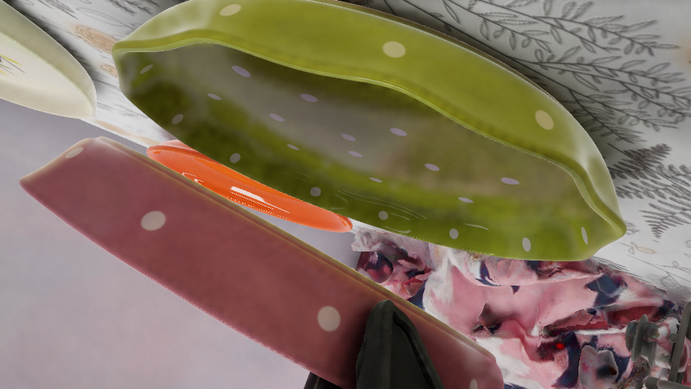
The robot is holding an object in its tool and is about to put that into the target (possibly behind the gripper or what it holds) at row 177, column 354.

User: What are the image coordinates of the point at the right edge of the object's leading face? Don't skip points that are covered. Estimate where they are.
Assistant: (484, 351)

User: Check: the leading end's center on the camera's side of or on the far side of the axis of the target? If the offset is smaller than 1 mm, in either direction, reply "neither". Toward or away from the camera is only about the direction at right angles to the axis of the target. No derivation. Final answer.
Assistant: far side

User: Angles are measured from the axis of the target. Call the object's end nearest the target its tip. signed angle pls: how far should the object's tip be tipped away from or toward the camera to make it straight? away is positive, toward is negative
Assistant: +3°

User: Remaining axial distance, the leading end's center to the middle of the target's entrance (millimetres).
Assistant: 34.6 mm

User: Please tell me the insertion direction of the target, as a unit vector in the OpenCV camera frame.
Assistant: [0.33, -0.93, 0.16]

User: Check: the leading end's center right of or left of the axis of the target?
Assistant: left

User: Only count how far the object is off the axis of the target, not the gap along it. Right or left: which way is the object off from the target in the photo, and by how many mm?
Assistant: Left, 11.2 mm

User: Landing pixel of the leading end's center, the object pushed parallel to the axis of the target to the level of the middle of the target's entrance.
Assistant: (328, 170)

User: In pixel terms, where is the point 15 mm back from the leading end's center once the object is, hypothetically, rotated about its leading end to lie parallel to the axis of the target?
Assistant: (286, 283)

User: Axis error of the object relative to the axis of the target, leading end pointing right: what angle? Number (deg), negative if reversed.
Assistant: 9

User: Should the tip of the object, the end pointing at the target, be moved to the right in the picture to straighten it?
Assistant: No

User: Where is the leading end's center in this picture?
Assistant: (299, 248)

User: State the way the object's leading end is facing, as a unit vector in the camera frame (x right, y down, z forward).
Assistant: [0.48, -0.87, 0.11]

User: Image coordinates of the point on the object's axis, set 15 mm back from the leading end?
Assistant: (281, 281)

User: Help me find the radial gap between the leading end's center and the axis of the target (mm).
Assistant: 12.1
